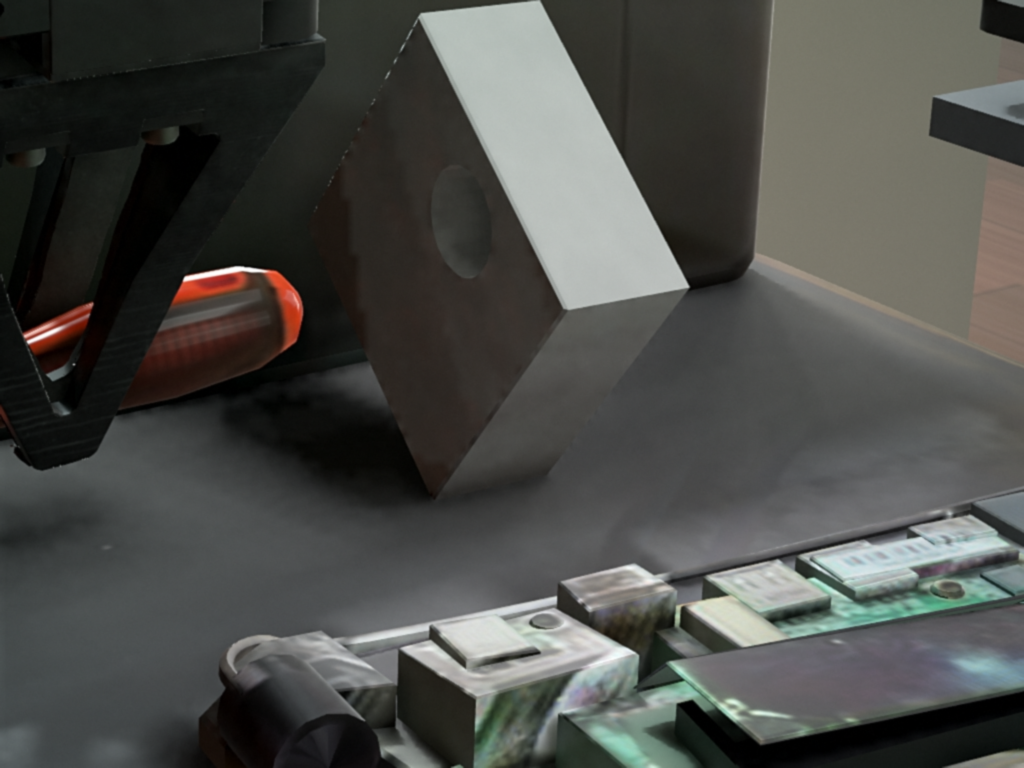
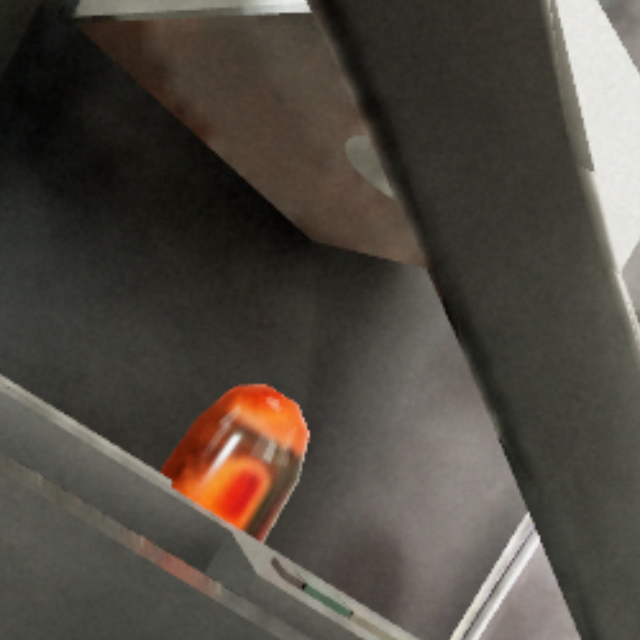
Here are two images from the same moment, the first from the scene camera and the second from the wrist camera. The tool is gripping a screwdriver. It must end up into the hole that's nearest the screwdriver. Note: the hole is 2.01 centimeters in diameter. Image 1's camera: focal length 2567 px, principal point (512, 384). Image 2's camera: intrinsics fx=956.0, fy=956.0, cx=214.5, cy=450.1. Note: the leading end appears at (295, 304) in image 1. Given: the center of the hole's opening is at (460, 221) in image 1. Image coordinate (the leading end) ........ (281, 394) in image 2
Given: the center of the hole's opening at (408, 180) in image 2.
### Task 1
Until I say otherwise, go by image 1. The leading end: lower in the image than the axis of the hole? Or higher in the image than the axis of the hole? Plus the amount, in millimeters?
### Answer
lower, 9.4 mm
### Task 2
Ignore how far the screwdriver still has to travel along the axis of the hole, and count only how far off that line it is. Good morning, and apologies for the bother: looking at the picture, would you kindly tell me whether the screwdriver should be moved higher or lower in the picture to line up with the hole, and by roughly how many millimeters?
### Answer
Higher, by 9.4 mm
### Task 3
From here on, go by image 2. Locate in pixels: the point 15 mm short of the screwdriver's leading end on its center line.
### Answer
(228, 479)
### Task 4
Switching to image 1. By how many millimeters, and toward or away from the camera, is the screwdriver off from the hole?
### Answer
3.1 mm away from the camera.
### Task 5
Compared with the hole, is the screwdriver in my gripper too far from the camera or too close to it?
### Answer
It's too far from the camera.
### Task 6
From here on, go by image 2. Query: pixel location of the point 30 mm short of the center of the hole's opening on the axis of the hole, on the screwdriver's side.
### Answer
(297, 367)
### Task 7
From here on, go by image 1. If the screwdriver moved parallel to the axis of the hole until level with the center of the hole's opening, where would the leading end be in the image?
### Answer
(460, 275)
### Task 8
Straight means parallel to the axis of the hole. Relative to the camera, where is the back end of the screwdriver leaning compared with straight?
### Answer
Away from the camera
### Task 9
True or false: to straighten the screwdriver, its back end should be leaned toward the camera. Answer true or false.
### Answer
true
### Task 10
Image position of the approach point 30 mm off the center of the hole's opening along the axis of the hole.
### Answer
(311, 245)
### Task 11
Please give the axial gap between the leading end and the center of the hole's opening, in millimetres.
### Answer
33.4 mm
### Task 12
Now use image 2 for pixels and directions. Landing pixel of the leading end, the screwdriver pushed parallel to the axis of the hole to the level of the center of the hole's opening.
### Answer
(396, 200)
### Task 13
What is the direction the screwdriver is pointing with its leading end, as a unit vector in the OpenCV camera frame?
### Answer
[0.53, -0.84, -0.09]
